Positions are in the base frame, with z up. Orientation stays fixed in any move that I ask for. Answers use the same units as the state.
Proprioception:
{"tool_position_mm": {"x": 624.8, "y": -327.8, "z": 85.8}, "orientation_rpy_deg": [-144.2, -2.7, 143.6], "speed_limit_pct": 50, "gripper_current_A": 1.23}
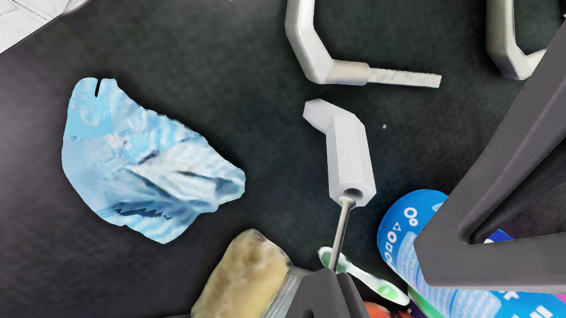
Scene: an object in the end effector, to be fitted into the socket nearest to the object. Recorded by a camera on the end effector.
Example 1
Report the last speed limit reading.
50%
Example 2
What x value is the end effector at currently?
624.8 mm
